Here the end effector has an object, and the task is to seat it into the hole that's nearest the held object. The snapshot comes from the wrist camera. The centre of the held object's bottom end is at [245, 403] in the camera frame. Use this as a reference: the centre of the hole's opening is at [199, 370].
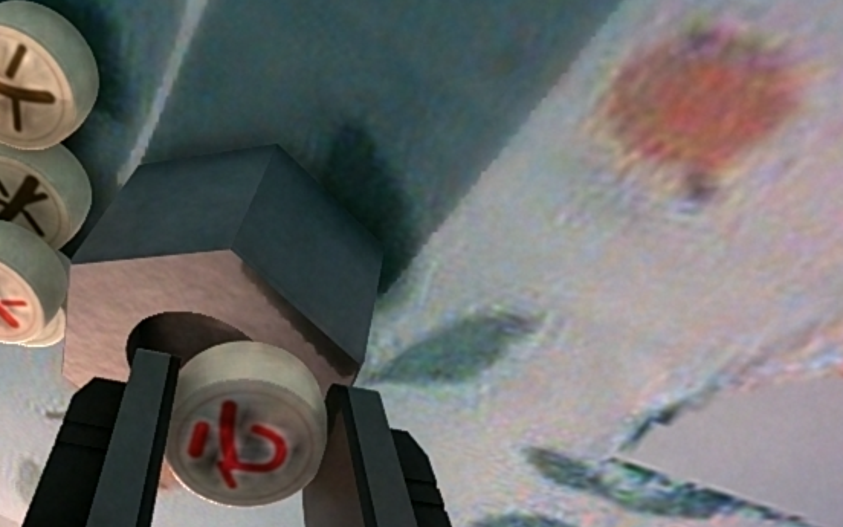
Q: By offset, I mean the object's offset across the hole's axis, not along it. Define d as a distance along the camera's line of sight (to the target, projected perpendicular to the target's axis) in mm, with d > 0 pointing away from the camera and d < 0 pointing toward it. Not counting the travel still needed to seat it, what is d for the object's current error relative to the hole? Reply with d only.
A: -2
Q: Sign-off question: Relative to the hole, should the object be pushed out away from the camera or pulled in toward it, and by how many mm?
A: Out away from the camera, 2 mm
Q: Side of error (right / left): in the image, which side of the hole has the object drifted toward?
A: Right
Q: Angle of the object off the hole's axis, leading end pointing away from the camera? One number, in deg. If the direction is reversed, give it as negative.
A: 16
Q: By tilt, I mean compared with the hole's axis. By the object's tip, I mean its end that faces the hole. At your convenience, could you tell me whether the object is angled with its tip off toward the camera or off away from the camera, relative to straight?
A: Away
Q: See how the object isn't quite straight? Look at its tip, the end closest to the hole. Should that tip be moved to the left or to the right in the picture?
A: Right
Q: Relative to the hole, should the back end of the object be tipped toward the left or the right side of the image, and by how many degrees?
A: Toward the left side, 10 degrees
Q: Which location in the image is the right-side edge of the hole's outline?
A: [272, 398]
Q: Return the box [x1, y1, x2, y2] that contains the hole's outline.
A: [125, 311, 275, 422]
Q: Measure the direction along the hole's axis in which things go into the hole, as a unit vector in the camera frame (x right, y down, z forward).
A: [0.25, -0.57, 0.78]
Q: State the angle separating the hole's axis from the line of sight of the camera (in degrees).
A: 51 deg
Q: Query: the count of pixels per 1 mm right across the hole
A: 6.0
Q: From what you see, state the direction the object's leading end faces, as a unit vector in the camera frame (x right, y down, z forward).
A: [0.00, -0.40, 0.92]
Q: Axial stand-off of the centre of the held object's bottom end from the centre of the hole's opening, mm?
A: 5 mm
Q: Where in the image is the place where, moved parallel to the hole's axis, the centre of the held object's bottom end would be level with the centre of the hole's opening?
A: [253, 380]
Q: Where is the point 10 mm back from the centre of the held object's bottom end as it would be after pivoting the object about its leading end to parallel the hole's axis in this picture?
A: [228, 455]
